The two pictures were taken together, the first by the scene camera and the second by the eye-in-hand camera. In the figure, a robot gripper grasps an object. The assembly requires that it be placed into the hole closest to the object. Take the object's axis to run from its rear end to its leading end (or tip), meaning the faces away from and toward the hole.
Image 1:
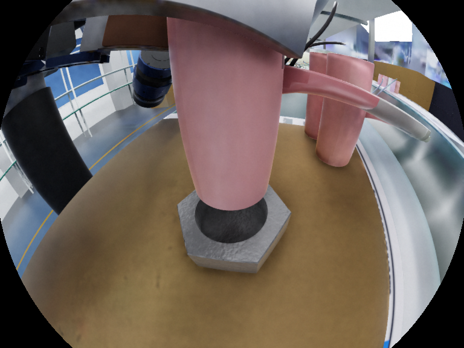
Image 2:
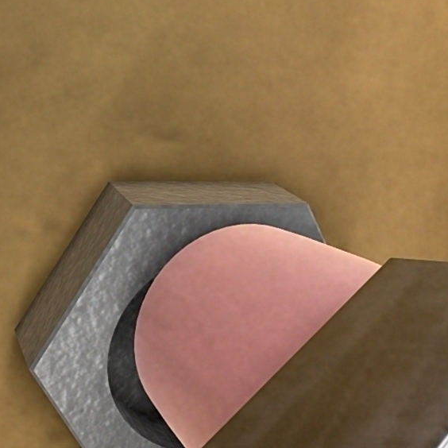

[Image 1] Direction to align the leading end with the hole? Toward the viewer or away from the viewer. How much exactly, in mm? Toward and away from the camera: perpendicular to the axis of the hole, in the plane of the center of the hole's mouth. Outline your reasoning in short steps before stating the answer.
Image 1: leading end at [231, 183], hole at [230, 209]
Image 2: leading end at [239, 329], hole at [215, 353]
Let g be the gap along the axis, d the offset away from image 1's camera, and s the offset to the right in image 1
s ≈ 2.3 mm
In image 1 it looks 12.7 mm out along the axis: 0.59 g + 0.8 d - 0.02 s = 12.7
In image 2 it looks -0.5 mm out along the axis: 0.49 g - 0.79 d + 0.36 s = -0.5
Solving: g = 10.5 mm, d = 8.2 mm
=> 8.2 mm toward

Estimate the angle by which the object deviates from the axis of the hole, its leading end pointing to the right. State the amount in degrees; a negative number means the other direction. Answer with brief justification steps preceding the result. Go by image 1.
Leading end at [231, 183]
50 mm back along its center line: [227, 76]
If it were straight, that would be at [217, 77]
The difference has a component of 10.3 px to the right
At about 2.89 px/mm, that's 10.3 / 2.89 = 3.6 mm
Its rear end leans asin(3.6 / 50) = 4° that way, so its leading end points to the left
=> -4

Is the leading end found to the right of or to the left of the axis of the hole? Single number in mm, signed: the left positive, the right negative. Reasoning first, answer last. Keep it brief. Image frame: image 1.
Leading end at [231, 183], hole at [230, 209]
Gap along the axis ≈ 10.4 mm
Pushed straight in, it lands at [233, 197]
Its miss has a component of 4.3 px to the right
Scale that way ≈ 1.89 px/mm
Offset = 4.3 / 1.89 = 2.3 mm
=> -2.3
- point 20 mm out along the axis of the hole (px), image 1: [226, 181]
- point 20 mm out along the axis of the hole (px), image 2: [256, 401]
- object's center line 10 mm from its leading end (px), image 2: [265, 348]
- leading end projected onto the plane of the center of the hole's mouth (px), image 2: [218, 308]

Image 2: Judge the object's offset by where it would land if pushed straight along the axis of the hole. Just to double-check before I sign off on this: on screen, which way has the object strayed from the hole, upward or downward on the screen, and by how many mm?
Upward, 8.4 mm

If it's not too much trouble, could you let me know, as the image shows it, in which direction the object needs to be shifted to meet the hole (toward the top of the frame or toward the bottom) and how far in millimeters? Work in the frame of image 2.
Toward the bottom of the frame, 8.4 mm
